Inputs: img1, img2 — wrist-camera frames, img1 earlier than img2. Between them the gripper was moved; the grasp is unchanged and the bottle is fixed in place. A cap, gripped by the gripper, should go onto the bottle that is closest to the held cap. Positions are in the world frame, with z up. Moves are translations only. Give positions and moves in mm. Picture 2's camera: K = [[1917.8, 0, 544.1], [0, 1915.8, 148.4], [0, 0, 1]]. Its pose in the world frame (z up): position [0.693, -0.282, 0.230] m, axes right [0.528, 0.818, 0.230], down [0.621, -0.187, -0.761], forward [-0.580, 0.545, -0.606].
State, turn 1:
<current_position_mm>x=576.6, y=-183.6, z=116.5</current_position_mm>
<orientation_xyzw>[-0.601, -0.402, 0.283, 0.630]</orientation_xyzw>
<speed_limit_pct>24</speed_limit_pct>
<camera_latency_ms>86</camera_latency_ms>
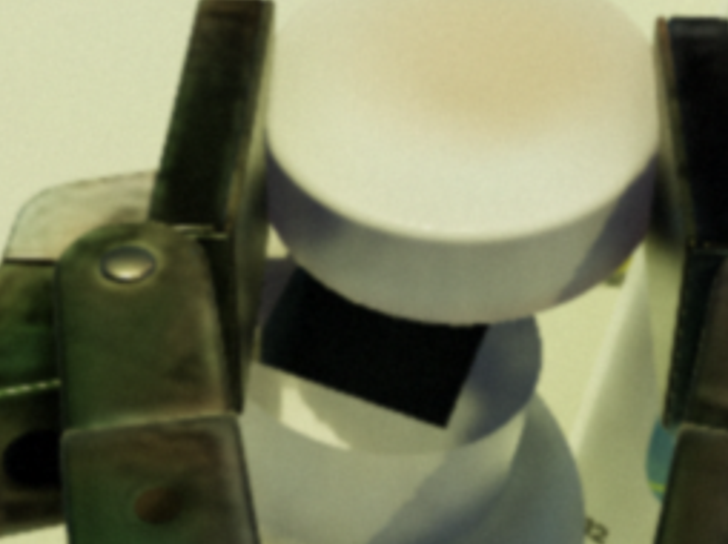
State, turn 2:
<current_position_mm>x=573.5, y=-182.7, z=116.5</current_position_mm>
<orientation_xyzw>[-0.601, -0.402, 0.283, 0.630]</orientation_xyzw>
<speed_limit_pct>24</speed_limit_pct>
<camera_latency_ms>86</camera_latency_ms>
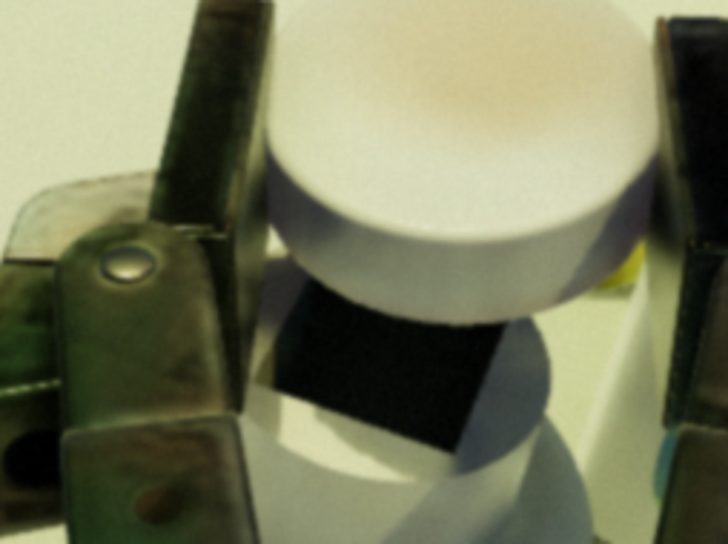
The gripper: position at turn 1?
x=576.6, y=-183.6, z=116.5
